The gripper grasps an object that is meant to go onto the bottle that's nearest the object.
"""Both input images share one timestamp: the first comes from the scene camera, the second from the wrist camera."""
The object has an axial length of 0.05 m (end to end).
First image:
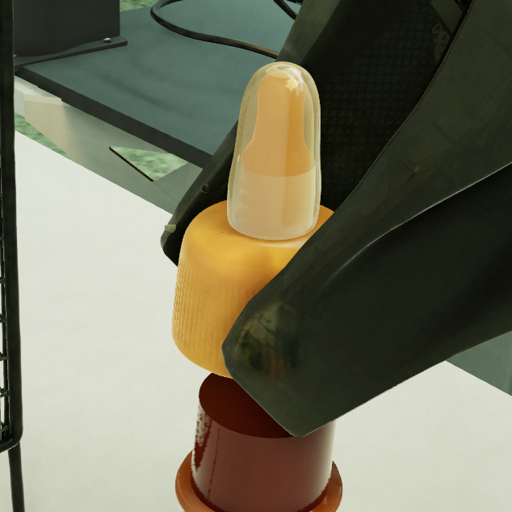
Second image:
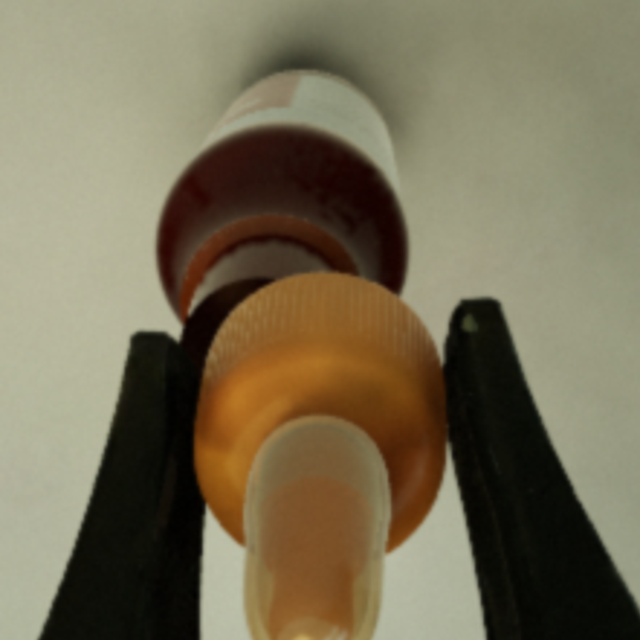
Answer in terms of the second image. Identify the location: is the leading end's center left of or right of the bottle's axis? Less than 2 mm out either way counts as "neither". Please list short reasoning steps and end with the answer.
Leading end at (324, 383), bottle at (262, 358)
Gap along the axis ≈ 6.9 mm
Pushed straight on, it lands at (325, 361)
Its miss has a component of 62.4 px right
Scale that way ≈ 6.91 px/mm
Offset = 62.4 / 6.91 = 9.0 mm
Answer: Right
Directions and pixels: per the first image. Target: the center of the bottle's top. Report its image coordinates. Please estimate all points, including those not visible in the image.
(269, 395)
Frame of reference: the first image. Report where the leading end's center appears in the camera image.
(263, 335)
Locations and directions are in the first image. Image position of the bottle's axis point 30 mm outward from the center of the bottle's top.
(279, 242)
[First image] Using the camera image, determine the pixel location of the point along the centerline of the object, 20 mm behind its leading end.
(271, 234)
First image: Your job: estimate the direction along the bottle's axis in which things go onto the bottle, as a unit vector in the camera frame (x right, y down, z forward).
[-0.10, 0.87, 0.48]
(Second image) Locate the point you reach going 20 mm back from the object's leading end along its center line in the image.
(320, 462)
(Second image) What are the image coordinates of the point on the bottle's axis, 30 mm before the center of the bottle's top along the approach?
(237, 471)
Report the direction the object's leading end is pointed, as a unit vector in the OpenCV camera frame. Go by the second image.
[-0.02, -0.23, 0.97]
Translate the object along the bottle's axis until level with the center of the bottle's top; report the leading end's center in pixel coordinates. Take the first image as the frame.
(261, 367)
